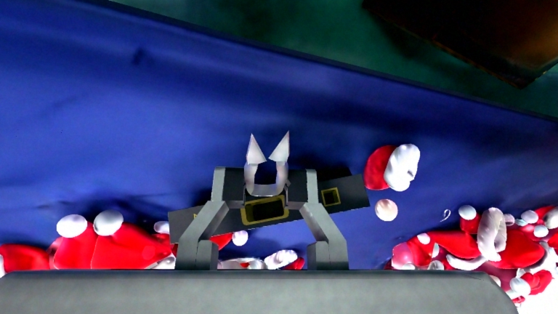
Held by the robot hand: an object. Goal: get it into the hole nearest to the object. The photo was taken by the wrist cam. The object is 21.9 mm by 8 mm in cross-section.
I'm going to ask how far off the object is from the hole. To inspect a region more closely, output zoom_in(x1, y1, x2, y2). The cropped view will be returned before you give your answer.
zoom_in(200, 150, 310, 260)
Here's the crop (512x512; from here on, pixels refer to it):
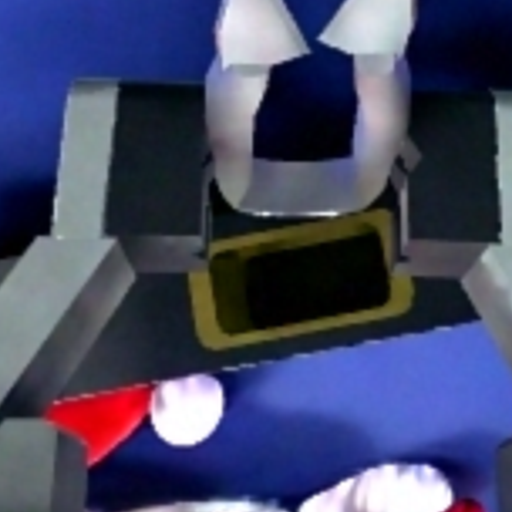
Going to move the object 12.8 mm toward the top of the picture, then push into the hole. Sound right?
No. That move goes the wrong way. Tilt the object's tail end 11° to the left and 5° toward the bottom of the picture, pivoting on its leading end. Roll it 9° anticlockwise, as seen from its tail end. Move the object 12.8 mm toward the bottom of the picture. Then slide it straight in.
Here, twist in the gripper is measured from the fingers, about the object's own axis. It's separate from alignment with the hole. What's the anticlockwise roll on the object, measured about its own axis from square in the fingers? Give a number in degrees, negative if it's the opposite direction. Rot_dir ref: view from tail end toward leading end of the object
2
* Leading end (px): (299, 189)
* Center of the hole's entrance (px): (298, 279)
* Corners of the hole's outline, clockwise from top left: (206, 253), (377, 219), (393, 304), (219, 338)
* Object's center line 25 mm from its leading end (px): (302, 154)
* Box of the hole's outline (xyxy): [206, 219, 393, 338]
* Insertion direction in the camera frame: [0.11, 0.22, 0.97]
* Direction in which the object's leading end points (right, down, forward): [-0.08, 0.31, 0.95]
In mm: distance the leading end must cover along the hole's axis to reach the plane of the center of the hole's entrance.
Unclear from nearly end-on: roughly 0 to 15 mm. A side view would settle it.
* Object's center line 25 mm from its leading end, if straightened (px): (265, 172)
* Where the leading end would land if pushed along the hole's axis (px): (305, 192)
